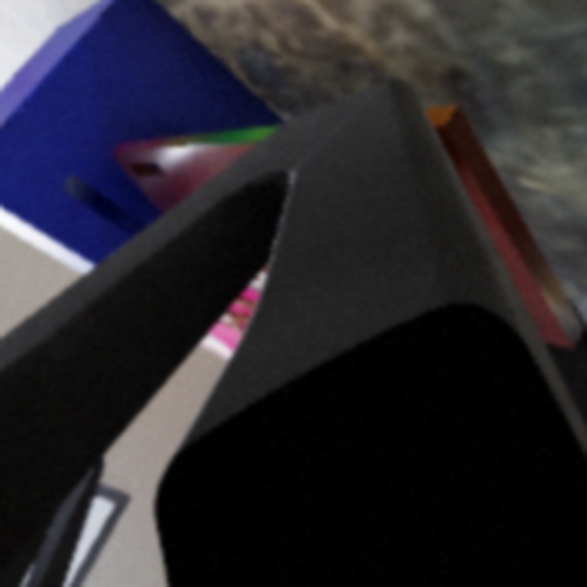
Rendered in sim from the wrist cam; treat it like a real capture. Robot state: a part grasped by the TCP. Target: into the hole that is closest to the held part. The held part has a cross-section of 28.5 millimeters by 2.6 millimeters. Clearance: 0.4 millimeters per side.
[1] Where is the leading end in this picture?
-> (161, 202)
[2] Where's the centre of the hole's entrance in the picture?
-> (130, 224)
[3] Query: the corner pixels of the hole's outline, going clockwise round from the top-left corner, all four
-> (72, 173), (191, 255), (182, 270), (59, 188)
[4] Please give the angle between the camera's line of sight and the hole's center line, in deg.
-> 22°
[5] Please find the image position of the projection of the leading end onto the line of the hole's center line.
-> (132, 224)
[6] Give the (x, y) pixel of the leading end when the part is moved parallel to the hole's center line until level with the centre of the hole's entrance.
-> (159, 202)
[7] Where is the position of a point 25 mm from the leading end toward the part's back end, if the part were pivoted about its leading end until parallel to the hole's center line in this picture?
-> (226, 209)
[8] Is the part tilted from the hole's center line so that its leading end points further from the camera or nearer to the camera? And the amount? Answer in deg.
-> Further, 1°
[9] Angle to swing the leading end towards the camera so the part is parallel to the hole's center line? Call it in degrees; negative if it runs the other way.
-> 1
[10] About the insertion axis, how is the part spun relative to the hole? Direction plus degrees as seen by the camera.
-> CW 13°
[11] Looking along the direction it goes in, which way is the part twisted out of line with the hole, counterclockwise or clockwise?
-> It's twisted 13° clockwise out of line.
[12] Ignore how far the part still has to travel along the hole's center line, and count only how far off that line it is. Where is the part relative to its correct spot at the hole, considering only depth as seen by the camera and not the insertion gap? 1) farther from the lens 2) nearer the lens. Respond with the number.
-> 1
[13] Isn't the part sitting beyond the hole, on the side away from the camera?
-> Yes
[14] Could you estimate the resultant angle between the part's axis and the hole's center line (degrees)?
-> 1°
